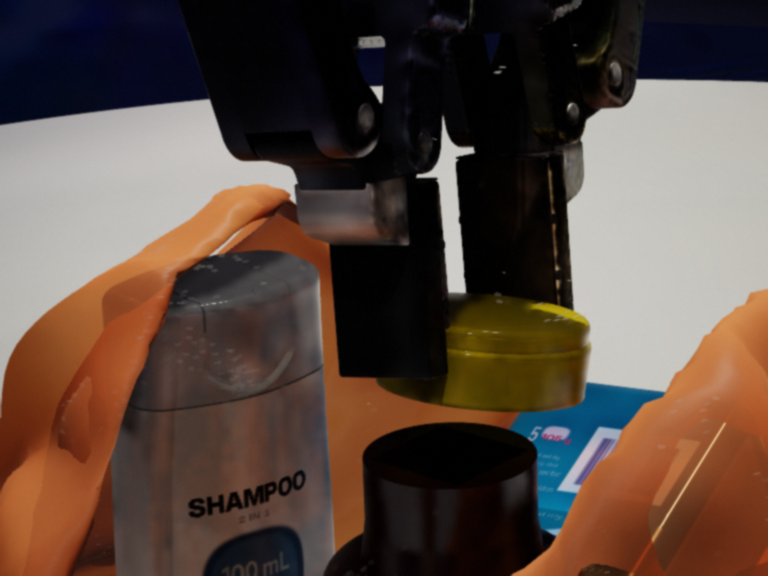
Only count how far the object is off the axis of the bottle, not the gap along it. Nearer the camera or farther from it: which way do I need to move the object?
Nearer the camera.
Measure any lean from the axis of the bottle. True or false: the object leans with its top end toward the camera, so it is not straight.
False
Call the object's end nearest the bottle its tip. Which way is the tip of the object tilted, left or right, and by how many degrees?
Left, 6 degrees
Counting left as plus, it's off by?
-6.1 mm
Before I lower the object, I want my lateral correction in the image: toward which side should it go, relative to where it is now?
The left.
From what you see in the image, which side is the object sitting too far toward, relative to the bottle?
The right
